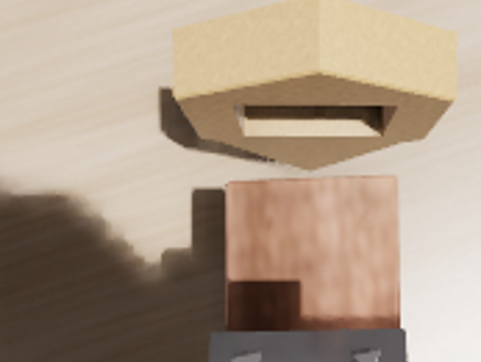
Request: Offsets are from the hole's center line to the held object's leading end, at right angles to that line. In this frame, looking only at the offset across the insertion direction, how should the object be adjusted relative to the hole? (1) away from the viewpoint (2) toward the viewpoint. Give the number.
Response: 1

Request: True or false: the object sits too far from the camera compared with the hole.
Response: False

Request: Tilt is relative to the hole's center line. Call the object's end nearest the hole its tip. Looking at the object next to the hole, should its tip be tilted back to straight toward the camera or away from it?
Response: Its tip should be tilted back toward the camera.

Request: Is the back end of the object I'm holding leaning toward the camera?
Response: Yes.

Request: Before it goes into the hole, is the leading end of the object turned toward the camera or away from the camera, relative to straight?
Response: away
